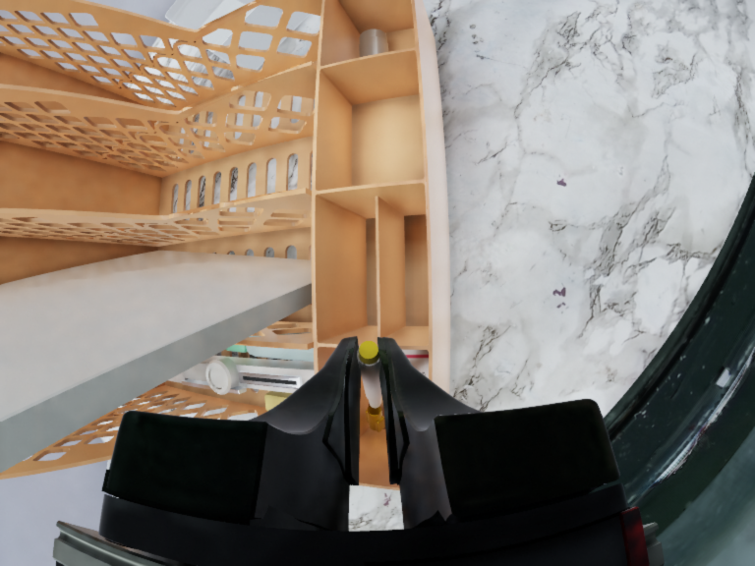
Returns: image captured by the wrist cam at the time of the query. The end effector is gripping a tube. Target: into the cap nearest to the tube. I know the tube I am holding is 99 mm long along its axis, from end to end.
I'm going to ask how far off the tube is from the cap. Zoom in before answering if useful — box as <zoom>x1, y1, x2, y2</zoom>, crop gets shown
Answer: <zoom>320, 340, 420, 440</zoom>
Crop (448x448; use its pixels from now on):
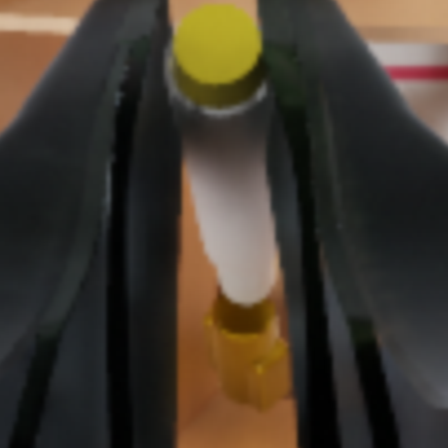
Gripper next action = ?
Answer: Swing the tube's back end 14° away from the camera, pivoting on its leading end. Move the tube 1.0 mm left and 3.1 mm away from the camera. Then push it straight in.
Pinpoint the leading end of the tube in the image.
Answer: (247, 279)
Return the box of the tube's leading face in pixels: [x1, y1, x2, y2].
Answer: [220, 253, 273, 304]
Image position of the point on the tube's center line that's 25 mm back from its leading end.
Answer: (242, 240)
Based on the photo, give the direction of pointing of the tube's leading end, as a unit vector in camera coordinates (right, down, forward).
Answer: [0.02, 0.51, 0.86]
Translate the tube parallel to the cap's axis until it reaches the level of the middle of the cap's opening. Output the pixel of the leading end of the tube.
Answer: (251, 328)
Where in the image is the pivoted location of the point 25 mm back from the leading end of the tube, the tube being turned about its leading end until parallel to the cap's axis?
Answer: (239, 197)
